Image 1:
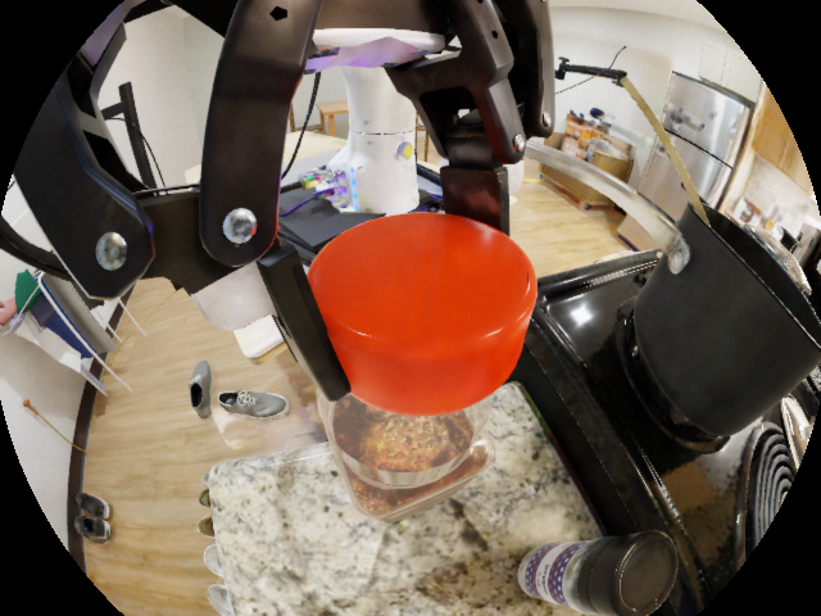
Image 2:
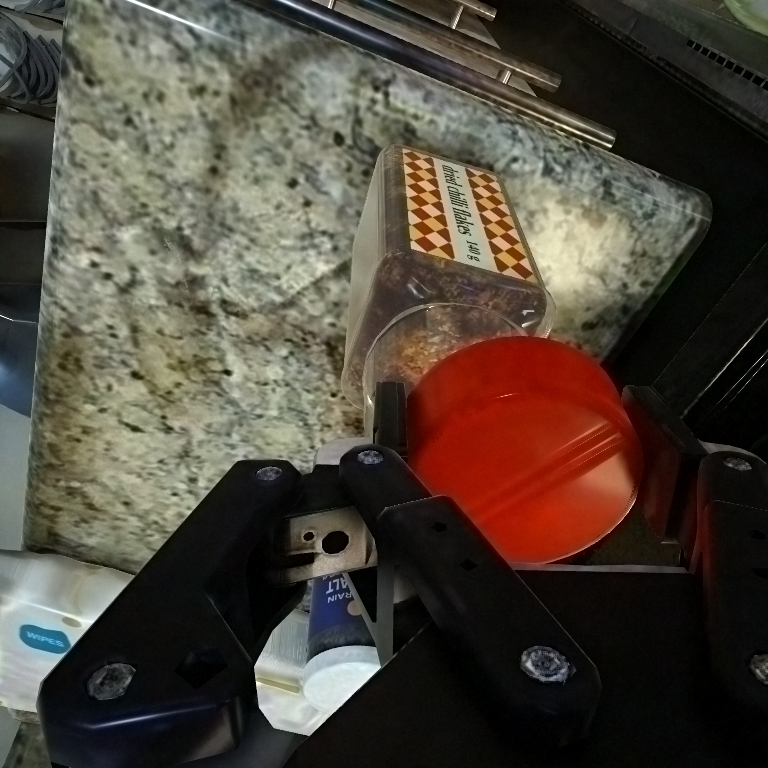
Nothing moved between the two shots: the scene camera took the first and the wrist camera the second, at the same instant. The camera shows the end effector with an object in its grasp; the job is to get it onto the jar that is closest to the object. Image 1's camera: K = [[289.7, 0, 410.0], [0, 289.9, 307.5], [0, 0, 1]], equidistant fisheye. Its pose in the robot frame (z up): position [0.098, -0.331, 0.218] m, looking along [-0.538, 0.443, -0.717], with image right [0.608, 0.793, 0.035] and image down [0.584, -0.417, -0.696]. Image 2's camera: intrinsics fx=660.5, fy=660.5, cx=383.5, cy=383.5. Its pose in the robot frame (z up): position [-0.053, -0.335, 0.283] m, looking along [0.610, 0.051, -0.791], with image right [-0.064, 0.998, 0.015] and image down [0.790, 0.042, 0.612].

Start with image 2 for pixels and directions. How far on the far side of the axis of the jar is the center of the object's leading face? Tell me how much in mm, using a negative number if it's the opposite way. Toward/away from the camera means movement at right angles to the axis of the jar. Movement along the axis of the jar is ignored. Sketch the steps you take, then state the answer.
Image 2: leading end at (508, 432), jar at (454, 423)
Image 1: leading end at (422, 324), jar at (404, 384)
Let g be the gap along the axis, d the offset away from image 2's camera, and s the offset to the right in image 2
s ≈ 13.5 mm
In image 2 it looks 4.0 mm out along the axis: 0.67 g + 0.75 d - 0.04 s = 4.0
In image 1 it looks 17.1 mm out along the axis: 0.48 g - 0.5 d + 0.72 s = 17.1
Solving: g = 11.2 mm, d = -4.0 mm
Final answer: -4.0

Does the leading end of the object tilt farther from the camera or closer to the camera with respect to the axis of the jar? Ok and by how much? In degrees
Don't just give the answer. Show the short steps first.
Leading end at (508, 432)
20 mm back along its center line: (521, 483)
If it were straight, that would be at (522, 489)
The difference has a component of 5.1 px closer to the camera
At about 2.92 px/mm, that's 5.1 / 2.92 = 1.7 mm
Its tail end leans asin(1.7 / 20) = 5° that way, so its leading end points farther from the camera
Final answer: Farther, 5°
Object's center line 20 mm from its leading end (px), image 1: (421, 265)
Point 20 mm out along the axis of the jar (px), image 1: (405, 342)
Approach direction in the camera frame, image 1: [-0.03, 0.70, 0.72]
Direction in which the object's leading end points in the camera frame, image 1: [0.04, 0.73, 0.68]
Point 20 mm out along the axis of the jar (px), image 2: (462, 475)
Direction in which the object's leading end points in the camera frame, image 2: [0.01, -0.54, 0.84]
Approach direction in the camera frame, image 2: [-0.02, -0.61, 0.79]
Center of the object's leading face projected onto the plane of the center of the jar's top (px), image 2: (501, 404)
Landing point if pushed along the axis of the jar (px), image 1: (419, 347)

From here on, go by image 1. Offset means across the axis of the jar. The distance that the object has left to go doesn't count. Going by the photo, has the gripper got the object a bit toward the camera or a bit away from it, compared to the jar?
A bit away from the camera, 13.5 mm.

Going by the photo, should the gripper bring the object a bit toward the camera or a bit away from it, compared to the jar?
A bit toward the camera, 13.5 mm.
